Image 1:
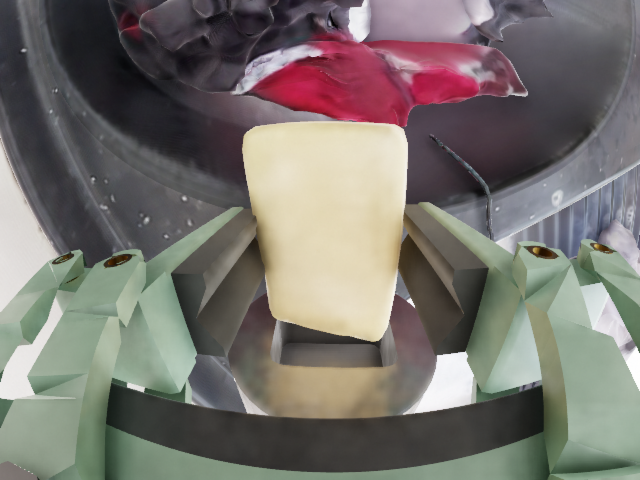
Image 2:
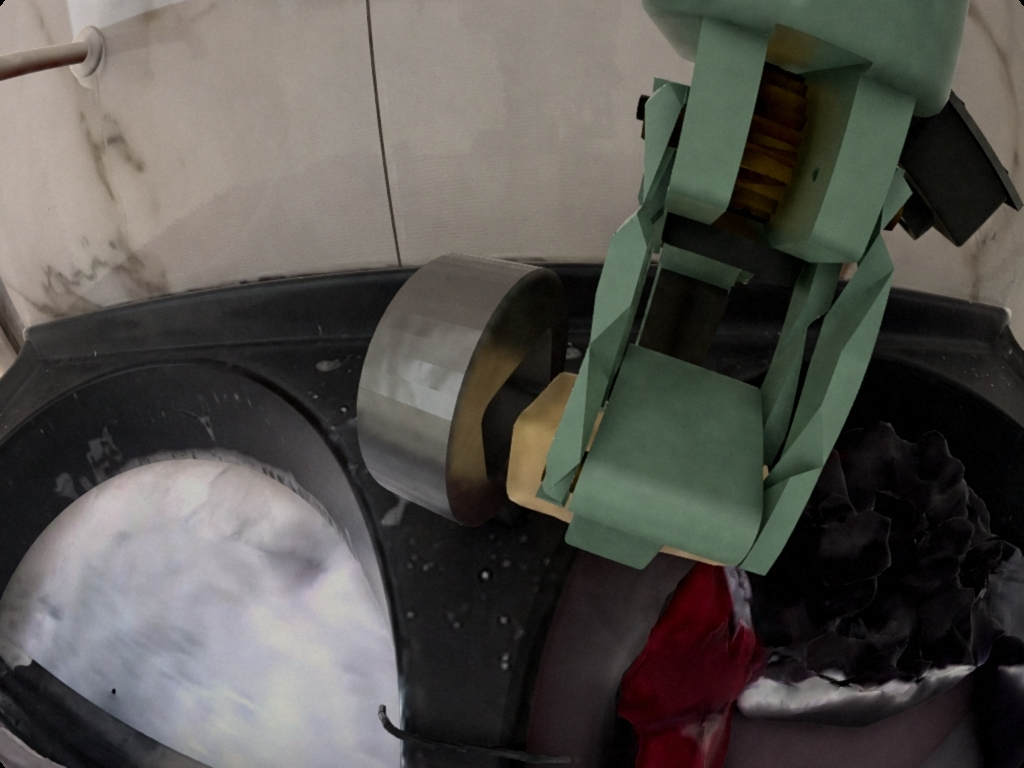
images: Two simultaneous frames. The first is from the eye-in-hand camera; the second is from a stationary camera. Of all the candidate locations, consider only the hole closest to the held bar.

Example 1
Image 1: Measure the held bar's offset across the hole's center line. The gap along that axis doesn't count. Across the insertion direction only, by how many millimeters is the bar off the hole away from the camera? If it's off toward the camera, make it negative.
+10 mm
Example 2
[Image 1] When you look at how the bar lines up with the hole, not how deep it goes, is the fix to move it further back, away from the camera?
No
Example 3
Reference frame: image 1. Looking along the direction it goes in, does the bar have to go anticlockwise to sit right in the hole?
Yes
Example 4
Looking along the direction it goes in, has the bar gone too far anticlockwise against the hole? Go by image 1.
No
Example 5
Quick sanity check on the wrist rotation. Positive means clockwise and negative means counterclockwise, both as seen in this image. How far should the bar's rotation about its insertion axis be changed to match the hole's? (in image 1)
-19°
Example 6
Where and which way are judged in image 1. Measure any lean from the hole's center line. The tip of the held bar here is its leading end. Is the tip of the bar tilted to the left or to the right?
The tip is tilted to the right.
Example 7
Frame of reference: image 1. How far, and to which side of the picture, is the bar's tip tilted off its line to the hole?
3° to the right
